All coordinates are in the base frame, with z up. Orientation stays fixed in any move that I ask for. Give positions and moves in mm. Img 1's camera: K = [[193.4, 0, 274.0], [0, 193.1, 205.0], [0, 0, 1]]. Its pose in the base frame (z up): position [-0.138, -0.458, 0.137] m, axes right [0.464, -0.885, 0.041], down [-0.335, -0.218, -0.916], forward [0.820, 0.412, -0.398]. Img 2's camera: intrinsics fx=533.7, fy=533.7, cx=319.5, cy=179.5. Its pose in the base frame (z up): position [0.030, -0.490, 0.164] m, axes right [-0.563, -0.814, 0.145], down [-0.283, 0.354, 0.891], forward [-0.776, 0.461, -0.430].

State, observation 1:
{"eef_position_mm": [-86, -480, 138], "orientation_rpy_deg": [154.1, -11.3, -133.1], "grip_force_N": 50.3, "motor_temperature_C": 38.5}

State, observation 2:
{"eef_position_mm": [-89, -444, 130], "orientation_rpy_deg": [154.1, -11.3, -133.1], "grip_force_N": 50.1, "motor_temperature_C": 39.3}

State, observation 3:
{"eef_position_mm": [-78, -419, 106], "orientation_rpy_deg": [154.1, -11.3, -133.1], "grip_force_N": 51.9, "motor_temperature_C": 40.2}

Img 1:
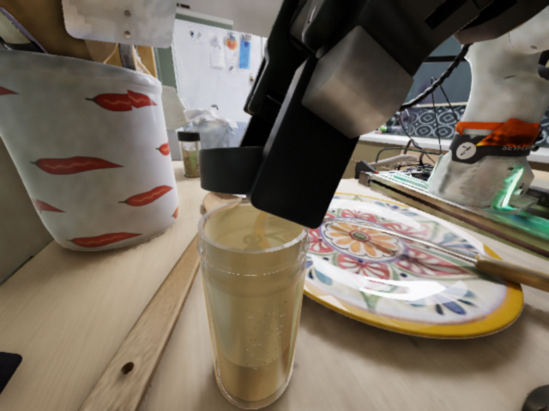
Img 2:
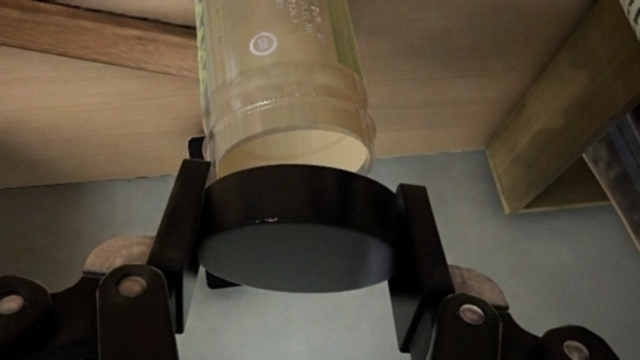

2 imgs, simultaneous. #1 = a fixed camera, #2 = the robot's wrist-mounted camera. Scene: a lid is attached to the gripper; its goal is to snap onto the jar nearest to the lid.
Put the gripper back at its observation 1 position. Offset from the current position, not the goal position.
[-8, -61, 32]
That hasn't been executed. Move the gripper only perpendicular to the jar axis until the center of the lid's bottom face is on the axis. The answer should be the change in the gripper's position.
[-4, 3, 0]
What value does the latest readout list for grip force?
51.9 N
